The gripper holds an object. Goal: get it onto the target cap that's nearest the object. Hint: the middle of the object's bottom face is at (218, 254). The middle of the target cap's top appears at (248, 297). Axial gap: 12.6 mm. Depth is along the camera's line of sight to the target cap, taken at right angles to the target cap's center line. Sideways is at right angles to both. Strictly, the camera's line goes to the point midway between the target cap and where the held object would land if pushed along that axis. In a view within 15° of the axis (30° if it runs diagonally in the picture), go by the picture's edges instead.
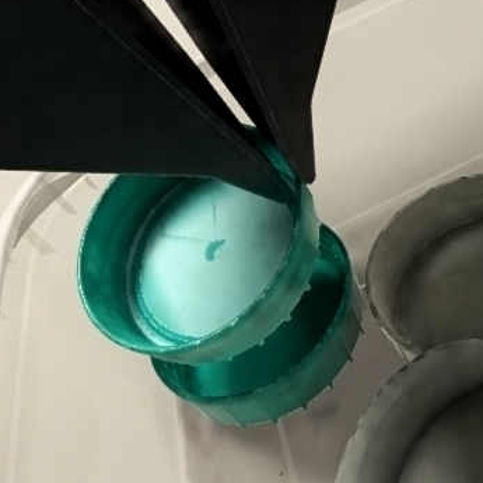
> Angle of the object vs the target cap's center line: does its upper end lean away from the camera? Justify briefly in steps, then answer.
If it were straight, the object would be seen about 50° from end-on
It's seen about 36° from end-on
Its upper end leans 50 - 36 = 14° towards the camera, so its lower end points away from the camera
Final answer: no
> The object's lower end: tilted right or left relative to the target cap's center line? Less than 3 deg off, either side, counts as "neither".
right
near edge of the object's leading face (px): (279, 334)
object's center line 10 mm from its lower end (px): (191, 231)
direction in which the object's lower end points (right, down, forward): [0.30, 0.52, 0.80]
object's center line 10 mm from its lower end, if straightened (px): (192, 216)
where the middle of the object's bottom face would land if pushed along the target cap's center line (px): (247, 296)
